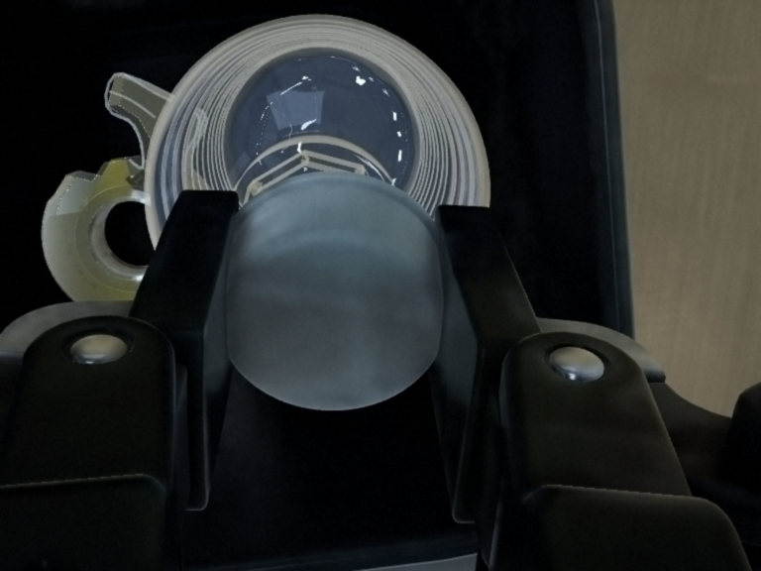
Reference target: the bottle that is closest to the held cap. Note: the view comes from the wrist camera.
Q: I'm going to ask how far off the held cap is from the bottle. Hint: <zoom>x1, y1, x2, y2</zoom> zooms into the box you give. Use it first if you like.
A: <zoom>100, 150, 430, 480</zoom>
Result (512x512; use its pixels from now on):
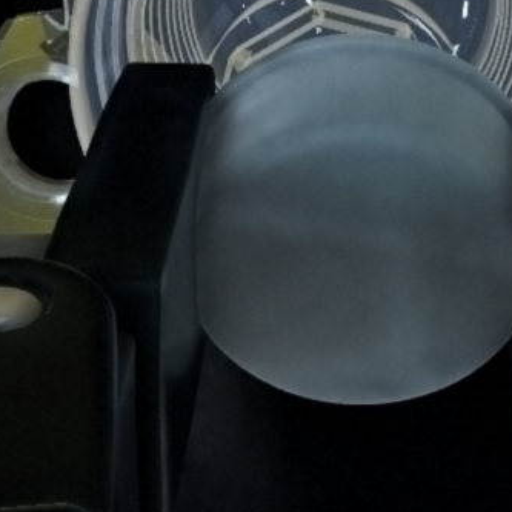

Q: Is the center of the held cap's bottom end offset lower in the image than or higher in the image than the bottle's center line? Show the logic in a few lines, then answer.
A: Leading end at (362, 188), bottle at (333, 136)
Gap along the axis ≈ 7.2 mm
Pushed straight on, it lands at (361, 171)
Its miss has a component of 35.5 px down in the image
Scale that way ≈ 11.33 px/mm
Offset = 35.5 / 11.33 = 3.1 mm
Answer: lower

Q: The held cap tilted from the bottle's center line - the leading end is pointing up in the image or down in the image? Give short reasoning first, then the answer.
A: Leading end at (362, 188)
10 mm back along its center line: (360, 263)
If it were straight, that would be at (362, 214)
The difference has a component of 50.9 px down in the image
At about 12.8 px/mm, that's 50.9 / 12.8 = 4.0 mm
Its back end leans asin(4.0 / 10) = 24° that way, so its leading end points up in the image
Answer: up

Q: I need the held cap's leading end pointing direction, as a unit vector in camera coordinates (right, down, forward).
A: [-0.03, -0.59, 0.81]
